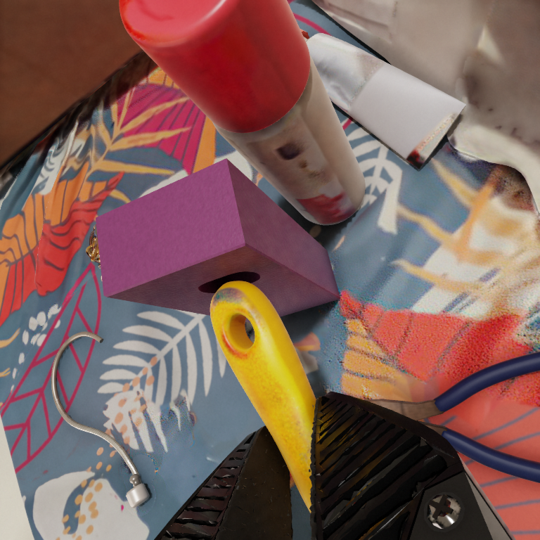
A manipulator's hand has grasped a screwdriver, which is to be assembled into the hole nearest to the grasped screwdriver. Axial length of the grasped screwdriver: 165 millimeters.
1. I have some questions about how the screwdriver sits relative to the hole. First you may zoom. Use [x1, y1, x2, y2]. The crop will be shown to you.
[110, 200, 400, 490]
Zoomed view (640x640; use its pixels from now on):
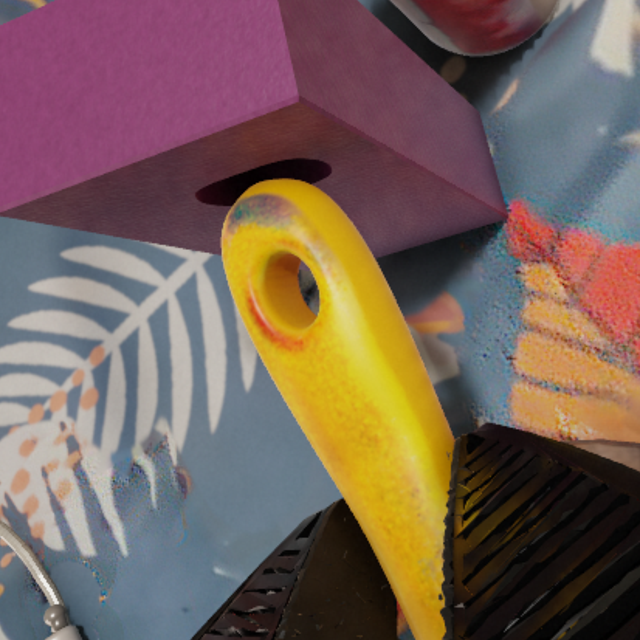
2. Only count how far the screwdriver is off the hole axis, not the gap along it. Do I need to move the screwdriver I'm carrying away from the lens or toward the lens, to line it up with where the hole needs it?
I need to move it away from the lens.
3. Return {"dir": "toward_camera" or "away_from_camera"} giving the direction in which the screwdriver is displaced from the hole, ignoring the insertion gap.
{"dir": "toward_camera"}
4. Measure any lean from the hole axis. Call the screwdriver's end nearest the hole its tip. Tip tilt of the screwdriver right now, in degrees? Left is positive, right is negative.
+14.7°
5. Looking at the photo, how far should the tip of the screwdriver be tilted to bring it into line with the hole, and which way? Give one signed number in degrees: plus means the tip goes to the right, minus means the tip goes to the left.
14.7°
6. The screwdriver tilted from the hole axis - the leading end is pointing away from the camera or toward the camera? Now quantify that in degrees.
0.7° away
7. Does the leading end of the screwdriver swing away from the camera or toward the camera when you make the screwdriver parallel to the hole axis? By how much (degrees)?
0.7° toward
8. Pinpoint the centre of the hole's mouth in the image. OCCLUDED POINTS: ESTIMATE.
(264, 183)
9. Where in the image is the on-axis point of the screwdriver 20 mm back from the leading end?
(321, 314)
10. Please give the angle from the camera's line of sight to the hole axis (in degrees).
73.7
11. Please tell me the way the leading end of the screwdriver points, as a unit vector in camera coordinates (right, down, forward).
[-0.46, -0.85, 0.26]
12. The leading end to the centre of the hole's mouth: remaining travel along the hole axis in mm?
2.8 mm
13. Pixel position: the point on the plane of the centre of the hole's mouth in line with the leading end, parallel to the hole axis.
(252, 165)
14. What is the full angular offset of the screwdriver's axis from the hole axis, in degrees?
14.7
